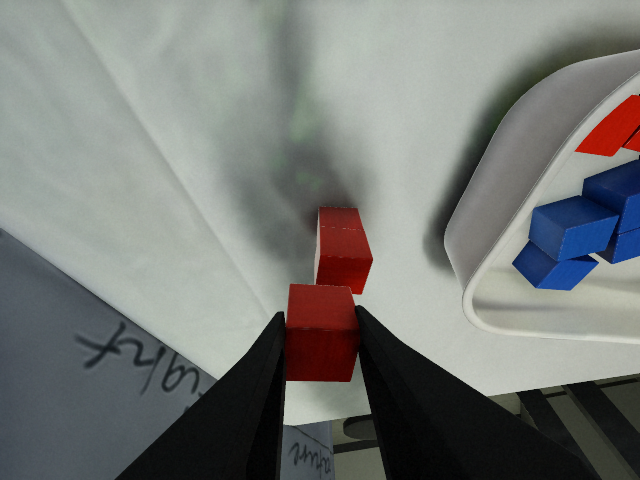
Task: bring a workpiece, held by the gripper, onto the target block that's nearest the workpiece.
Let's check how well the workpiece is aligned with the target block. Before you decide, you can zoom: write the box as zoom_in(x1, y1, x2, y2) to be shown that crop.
zoom_in(210, 220, 390, 400)
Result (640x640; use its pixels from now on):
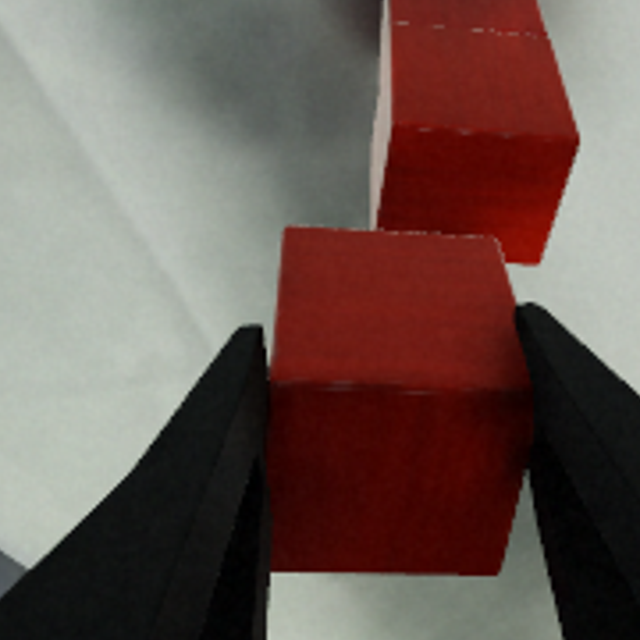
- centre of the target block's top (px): (471, 201)
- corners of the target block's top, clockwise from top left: (391, 122), (584, 139), (541, 270), (370, 257)
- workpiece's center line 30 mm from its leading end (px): (393, 481)
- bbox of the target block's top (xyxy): [370, 122, 584, 270]
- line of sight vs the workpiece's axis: 39.9 degrees
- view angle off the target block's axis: 45.0 degrees
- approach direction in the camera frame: [-0.02, -0.59, 0.81]
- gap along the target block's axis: 22.8 mm
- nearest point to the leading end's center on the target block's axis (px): (485, 309)
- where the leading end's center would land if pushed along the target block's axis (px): (379, 207)
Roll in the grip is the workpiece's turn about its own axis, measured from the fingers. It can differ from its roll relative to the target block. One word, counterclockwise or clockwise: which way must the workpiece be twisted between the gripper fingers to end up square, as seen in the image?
counterclockwise
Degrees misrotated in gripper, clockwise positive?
+9.4°
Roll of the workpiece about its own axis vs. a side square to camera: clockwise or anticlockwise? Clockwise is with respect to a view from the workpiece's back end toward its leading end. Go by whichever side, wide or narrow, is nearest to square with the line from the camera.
clockwise
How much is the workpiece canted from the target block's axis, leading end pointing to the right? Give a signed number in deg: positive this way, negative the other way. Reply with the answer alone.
-3.8
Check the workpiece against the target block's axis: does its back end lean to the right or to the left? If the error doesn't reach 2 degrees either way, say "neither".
right
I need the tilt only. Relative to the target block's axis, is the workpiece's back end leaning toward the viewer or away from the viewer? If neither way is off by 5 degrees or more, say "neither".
toward
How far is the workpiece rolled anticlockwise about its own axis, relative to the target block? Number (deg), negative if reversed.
-0.1
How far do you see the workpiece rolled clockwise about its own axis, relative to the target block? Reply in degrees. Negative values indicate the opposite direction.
0.1
